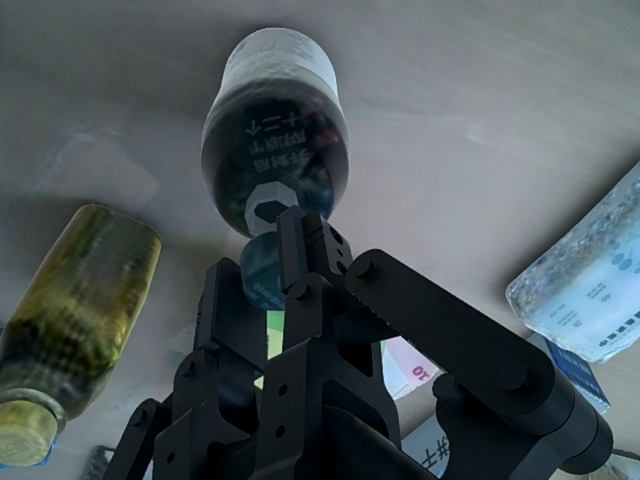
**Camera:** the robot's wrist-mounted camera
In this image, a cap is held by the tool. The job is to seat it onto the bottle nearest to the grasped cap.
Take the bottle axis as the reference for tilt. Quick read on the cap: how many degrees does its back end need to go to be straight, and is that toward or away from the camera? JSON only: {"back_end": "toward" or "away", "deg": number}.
{"back_end": "toward", "deg": 8}

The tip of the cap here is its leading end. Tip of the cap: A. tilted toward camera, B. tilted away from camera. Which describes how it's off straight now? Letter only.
A

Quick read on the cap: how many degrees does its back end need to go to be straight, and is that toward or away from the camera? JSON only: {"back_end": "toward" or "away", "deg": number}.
{"back_end": "toward", "deg": 8}

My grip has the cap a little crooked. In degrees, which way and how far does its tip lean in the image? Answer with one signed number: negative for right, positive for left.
8°

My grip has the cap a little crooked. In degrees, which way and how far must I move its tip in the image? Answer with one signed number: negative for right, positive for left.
-8°

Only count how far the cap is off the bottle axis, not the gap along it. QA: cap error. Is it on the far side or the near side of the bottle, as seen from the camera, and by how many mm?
Far side, 2.9 mm

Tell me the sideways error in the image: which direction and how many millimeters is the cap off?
Right, 2.1 mm

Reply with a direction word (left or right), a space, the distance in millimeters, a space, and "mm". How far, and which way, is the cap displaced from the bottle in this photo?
right 2.1 mm

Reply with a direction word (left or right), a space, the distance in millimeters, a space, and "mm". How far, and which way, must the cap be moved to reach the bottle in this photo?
left 2.1 mm
